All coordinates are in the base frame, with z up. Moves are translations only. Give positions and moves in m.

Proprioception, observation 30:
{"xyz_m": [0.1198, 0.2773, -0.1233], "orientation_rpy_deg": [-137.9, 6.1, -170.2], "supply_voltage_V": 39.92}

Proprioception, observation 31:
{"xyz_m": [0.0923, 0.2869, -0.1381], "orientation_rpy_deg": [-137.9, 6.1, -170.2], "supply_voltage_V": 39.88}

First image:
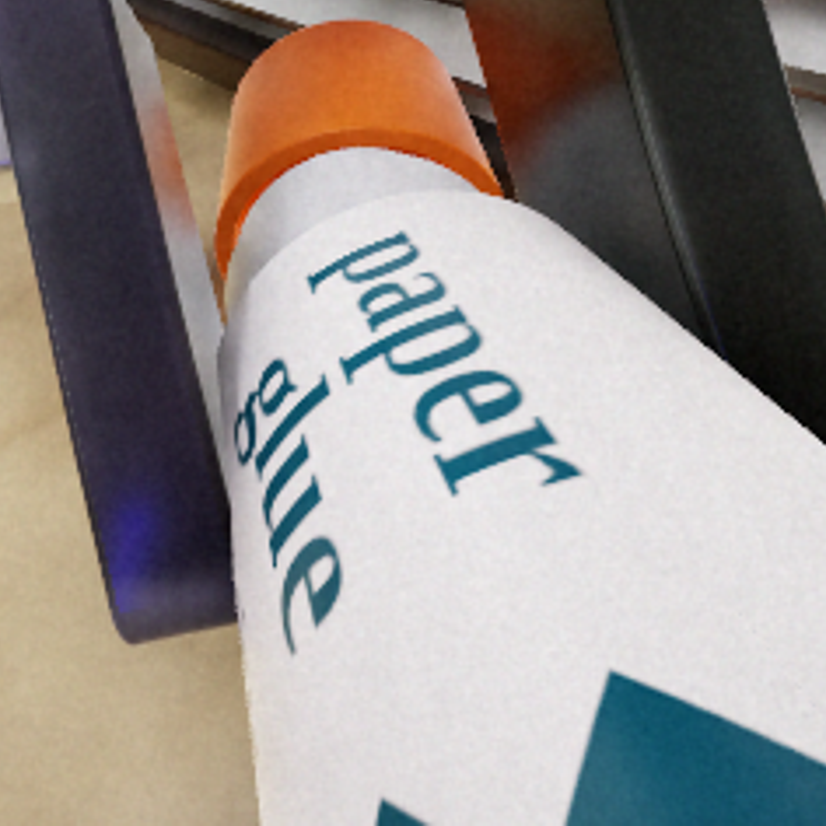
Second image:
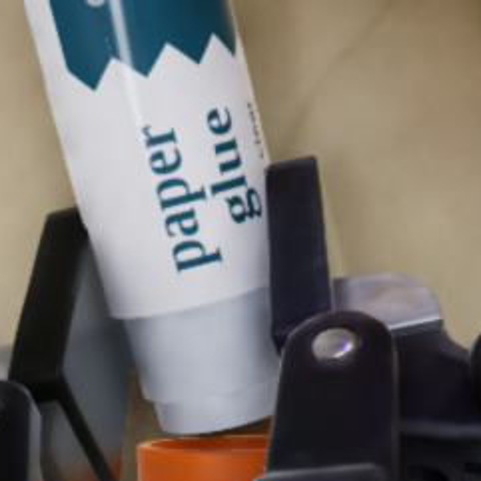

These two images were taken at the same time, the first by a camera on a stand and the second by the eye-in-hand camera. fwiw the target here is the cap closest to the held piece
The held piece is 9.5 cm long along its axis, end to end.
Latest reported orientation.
[-137.9, 6.1, -170.2]
